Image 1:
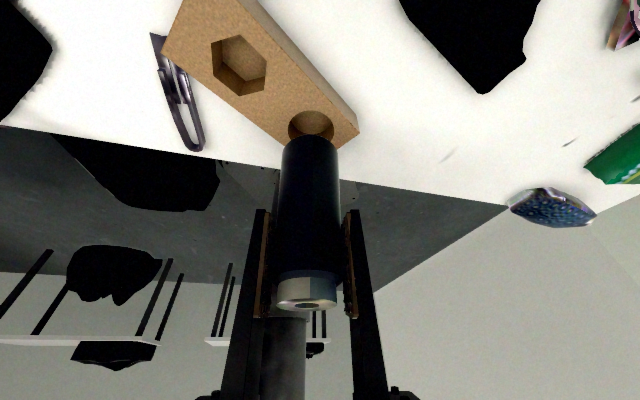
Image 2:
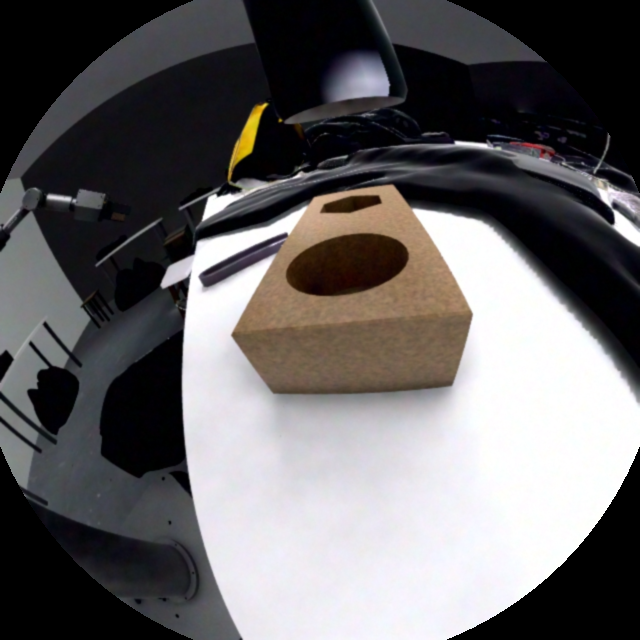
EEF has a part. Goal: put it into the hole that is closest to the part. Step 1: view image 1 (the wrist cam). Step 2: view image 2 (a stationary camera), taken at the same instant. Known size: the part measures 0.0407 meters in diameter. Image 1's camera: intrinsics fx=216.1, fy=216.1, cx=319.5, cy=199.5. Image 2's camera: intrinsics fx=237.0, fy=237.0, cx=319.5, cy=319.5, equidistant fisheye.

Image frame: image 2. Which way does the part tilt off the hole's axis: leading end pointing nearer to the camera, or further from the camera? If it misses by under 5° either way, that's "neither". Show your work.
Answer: Leading end at x=344, y=109
20 mm back along its center line: x=327, y=56
If it were straight, that would be at x=328, y=56
The difference has a component of 0.3 px nearer to the camera
At about 0.99 px/mm, that's 0.3 / 0.99 = 0.3 mm
Its tail end leans asin(0.3 / 20) = 1° that way, so its leading end points further from the camera
Final answer: neither
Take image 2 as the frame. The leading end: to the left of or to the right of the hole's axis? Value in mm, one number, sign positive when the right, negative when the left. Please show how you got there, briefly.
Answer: Leading end at x=344, y=109, hole at x=345, y=258
Gap along the axis ≈ 49.0 mm
Pushed straight in, it lands at x=372, y=242
Its miss has a component of 29.1 px to the right
Scale that way ≈ 2.79 px/mm
Offset = 29.1 / 2.79 = 10.4 mm
Final answer: +10.4
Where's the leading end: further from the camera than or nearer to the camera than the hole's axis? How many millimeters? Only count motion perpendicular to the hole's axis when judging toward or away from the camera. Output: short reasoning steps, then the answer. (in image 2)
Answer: Image 2: leading end at x=344, y=109, hole at x=345, y=258
Image 1: leading end at x=310, y=155, hole at x=311, y=132
Let g be the gap along the axis, d the offset away from image 2's camera, and s the offset to the right in image 2
s ≈ 10.5 mm
In image 2 it looks 47.5 mm out along the axis: 0.89 g + 0.45 d - 0.03 s = 47.5
In image 1 it looks 16.6 mm out along the axis: 0.57 g - 0.53 d - 0.63 s = 16.6
Solving: g = 49.1 mm, d = 9.1 mm
Final answer: Further, 9.1 mm
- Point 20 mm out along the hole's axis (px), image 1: x=310, y=145
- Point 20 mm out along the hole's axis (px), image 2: x=332, y=202
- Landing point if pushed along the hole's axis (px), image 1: x=311, y=118
